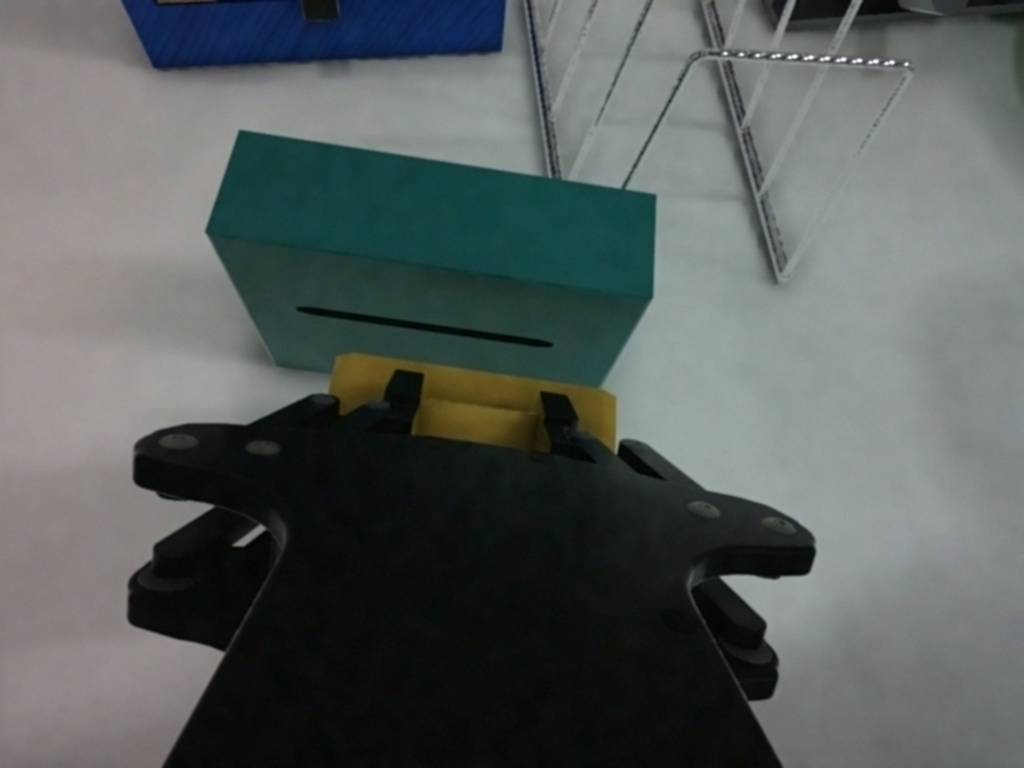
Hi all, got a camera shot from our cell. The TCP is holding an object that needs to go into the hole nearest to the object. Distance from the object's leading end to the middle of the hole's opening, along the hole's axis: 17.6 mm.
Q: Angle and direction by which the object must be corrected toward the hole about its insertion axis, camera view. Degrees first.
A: 2° counterclockwise
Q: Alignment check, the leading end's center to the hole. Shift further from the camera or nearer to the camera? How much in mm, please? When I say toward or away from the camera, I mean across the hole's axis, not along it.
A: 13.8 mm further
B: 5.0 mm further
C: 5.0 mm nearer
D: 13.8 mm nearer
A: A
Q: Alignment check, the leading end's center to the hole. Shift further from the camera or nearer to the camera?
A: Further
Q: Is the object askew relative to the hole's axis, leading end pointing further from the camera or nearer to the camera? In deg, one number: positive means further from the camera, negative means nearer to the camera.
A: +5
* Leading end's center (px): (479, 374)
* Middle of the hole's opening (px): (426, 327)
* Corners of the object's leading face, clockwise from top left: (338, 349), (617, 390), (613, 397), (339, 357)
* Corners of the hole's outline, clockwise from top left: (294, 304), (554, 341), (551, 349), (298, 312)
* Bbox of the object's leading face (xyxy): [338, 349, 617, 397]
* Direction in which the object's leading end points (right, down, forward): [0.09, -0.88, 0.46]
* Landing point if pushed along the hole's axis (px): (487, 313)
